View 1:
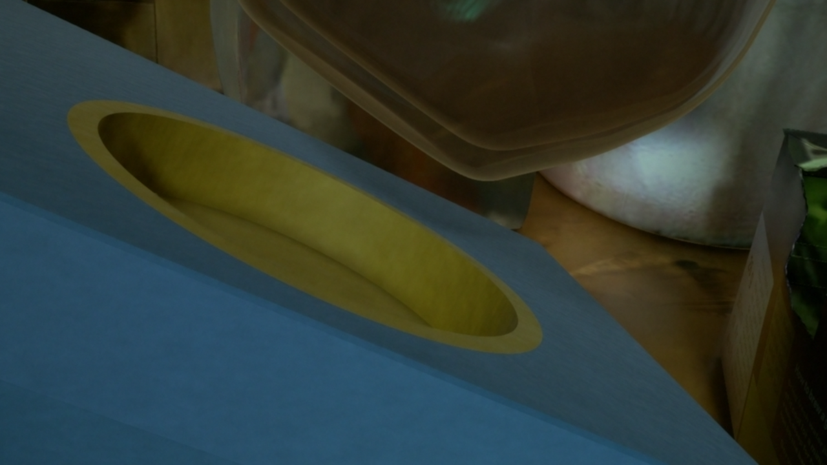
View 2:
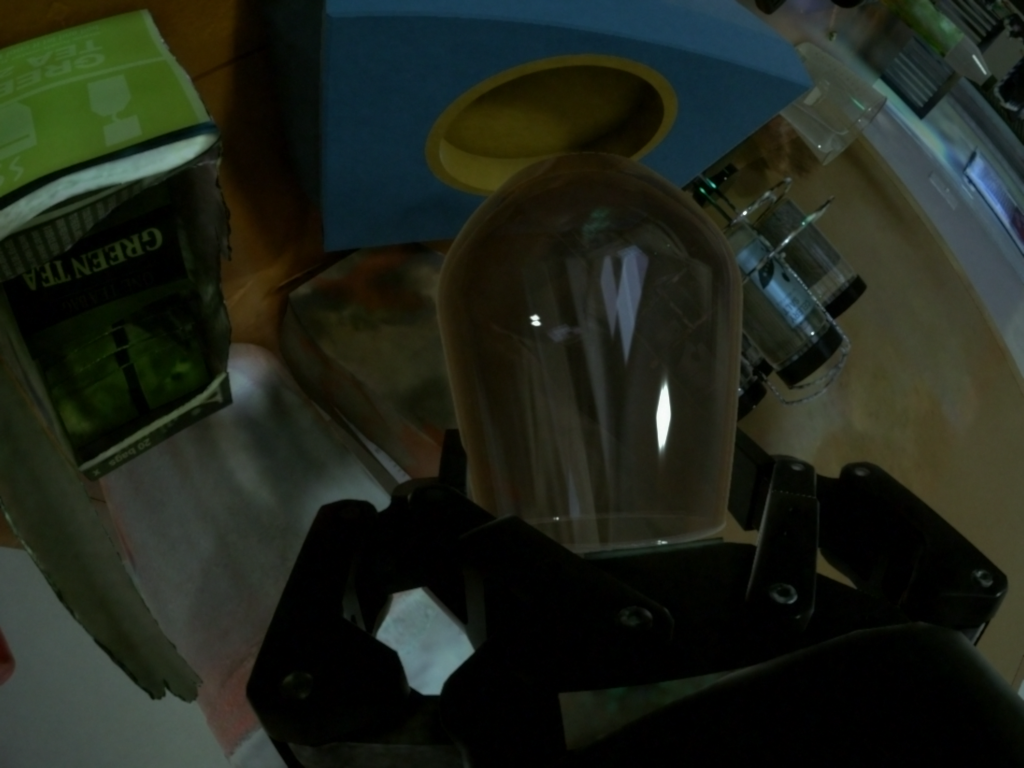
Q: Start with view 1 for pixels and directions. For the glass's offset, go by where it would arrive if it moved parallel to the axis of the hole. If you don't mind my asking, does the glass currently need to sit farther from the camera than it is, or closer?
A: farther
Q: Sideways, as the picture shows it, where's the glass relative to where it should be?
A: Too far left
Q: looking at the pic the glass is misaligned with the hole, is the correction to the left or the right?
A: to the right
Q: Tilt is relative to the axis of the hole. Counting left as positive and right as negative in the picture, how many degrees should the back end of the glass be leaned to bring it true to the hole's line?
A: 10°
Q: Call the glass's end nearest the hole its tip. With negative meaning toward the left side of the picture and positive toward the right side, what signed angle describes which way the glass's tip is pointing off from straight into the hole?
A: -10°
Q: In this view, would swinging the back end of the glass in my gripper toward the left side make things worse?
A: No
